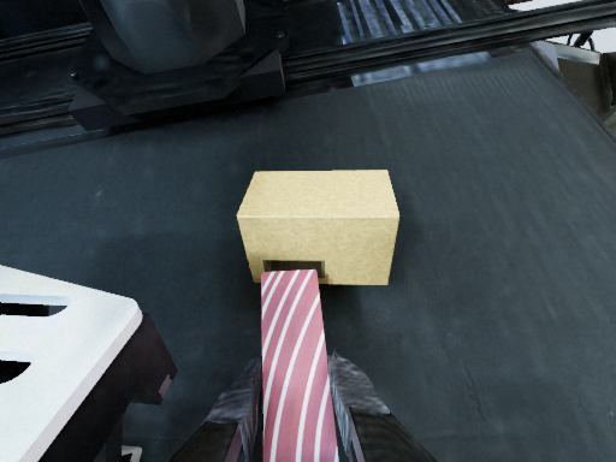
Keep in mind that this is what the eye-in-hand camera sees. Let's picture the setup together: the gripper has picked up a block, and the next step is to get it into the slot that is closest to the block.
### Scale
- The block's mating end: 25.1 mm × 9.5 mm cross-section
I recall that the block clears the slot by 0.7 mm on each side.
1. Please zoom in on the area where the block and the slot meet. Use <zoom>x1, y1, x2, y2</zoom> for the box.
<zoom>100, 132, 430, 462</zoom>
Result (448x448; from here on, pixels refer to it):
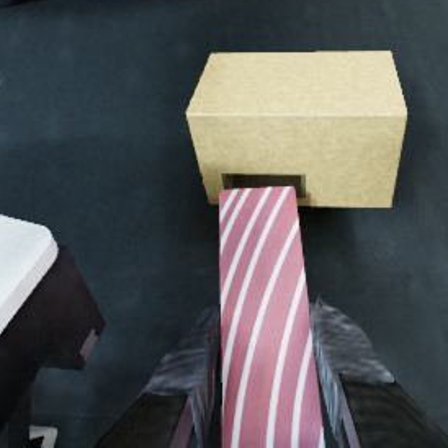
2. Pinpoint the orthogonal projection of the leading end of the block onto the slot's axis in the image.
(262, 197)
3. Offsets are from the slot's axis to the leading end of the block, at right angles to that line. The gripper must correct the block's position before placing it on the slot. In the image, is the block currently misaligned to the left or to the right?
To the left
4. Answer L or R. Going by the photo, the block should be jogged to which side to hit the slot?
R
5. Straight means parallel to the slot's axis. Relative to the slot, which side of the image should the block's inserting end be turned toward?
Right
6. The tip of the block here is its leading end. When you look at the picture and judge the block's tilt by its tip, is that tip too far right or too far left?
The tip is too far left.
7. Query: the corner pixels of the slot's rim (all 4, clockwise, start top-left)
(225, 174), (301, 175), (301, 196), (229, 195)
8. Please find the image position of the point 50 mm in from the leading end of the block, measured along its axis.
(268, 357)
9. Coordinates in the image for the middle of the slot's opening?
(264, 185)
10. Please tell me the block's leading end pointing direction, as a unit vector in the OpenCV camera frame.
[-0.09, -0.81, 0.57]
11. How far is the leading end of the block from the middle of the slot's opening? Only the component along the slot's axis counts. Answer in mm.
5.6 mm
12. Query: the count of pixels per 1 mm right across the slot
2.8
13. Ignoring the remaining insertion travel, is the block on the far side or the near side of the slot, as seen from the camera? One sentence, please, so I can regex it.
It is on the near side.
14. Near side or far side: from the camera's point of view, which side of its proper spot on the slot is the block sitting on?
Near side
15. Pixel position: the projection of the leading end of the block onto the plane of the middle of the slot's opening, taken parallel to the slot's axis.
(259, 181)
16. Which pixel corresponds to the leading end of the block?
(257, 193)
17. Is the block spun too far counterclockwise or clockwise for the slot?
Clockwise
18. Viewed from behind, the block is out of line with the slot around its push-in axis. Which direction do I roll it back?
Counterclockwise
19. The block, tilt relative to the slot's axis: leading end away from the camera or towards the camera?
Towards
